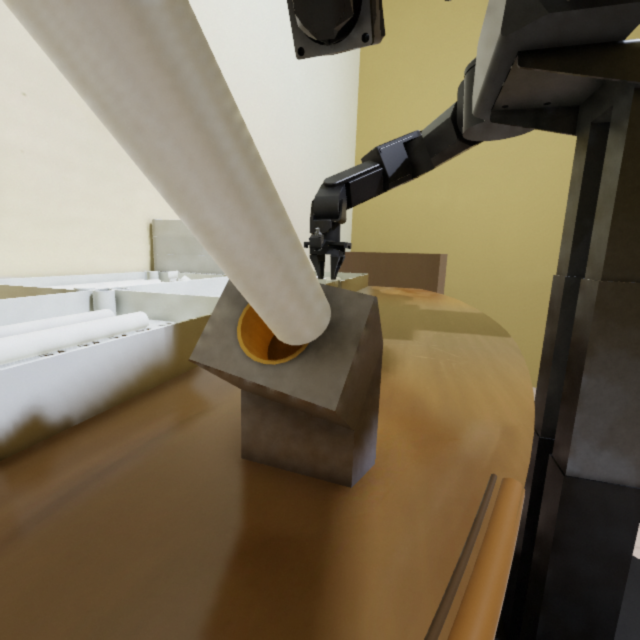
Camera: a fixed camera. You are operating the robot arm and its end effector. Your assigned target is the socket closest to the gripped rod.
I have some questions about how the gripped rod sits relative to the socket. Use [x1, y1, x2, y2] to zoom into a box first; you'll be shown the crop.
[180, 170, 420, 410]
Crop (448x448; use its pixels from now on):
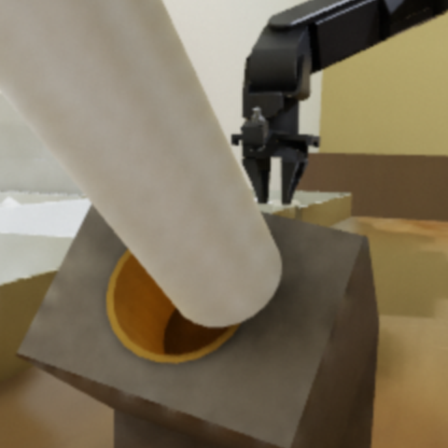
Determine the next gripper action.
Swing the gripped rod's back end 3.7° right and 6.4° down in the image, pivoting on its leading end. Move the gripped rod 9 mm left. Then push it straight in.
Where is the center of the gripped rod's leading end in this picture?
[225, 274]
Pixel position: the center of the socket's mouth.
[178, 288]
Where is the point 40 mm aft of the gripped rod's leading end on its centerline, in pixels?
[97, 71]
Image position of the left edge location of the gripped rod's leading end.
[170, 280]
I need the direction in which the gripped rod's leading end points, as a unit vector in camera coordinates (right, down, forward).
[0.26, 0.49, 0.83]
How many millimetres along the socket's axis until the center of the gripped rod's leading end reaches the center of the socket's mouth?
5 mm
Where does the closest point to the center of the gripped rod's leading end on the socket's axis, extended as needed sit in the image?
[168, 276]
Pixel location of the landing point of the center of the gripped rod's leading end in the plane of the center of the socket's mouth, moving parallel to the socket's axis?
[233, 287]
